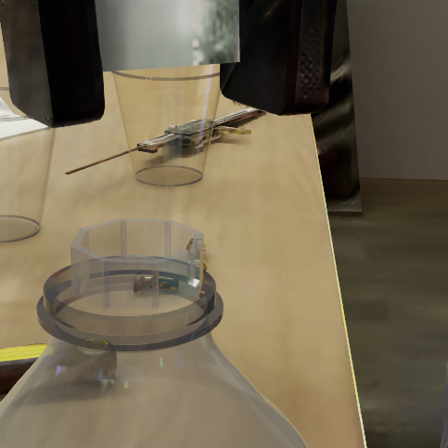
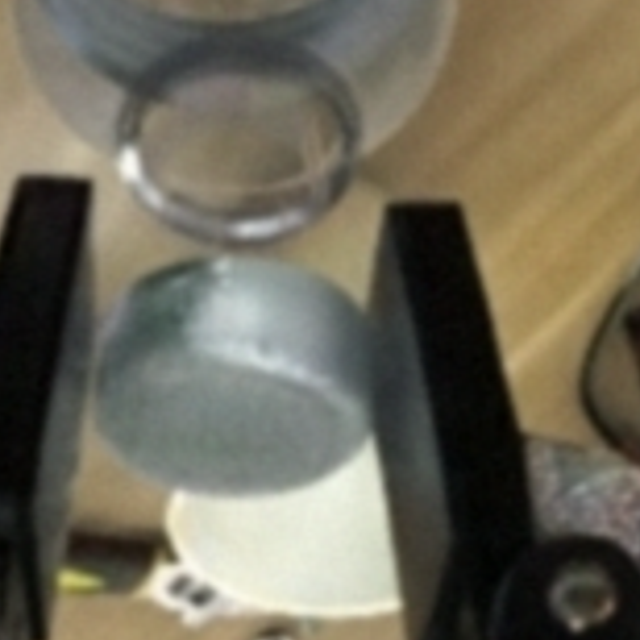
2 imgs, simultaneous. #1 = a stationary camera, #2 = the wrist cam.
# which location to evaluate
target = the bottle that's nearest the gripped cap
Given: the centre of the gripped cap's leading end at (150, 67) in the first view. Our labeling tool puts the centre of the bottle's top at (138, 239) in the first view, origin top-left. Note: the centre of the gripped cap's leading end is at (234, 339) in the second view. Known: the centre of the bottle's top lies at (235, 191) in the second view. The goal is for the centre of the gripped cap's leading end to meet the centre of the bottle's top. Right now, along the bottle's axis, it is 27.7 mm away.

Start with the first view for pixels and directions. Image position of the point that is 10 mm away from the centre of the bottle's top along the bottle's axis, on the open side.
(137, 178)
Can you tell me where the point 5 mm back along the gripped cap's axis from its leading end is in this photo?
(147, 32)
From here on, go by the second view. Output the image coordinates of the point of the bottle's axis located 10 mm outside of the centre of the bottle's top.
(236, 250)
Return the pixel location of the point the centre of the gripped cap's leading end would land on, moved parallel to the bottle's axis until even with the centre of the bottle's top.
(231, 162)
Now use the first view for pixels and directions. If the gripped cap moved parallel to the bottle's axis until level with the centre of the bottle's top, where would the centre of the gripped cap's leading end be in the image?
(151, 247)
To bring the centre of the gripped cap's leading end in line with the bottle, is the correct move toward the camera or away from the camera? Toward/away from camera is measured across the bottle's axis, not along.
Away
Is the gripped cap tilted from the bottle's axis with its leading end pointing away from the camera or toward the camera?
Toward
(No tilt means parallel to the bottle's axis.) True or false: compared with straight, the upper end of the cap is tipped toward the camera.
False
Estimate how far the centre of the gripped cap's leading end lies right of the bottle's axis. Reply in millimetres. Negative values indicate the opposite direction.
2.1
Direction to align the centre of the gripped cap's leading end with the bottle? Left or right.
Left
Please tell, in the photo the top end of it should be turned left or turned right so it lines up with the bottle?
right
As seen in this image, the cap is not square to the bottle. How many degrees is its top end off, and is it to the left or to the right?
4 degrees, to the left
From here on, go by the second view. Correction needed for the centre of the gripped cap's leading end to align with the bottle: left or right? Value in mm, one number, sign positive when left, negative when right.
-0.4
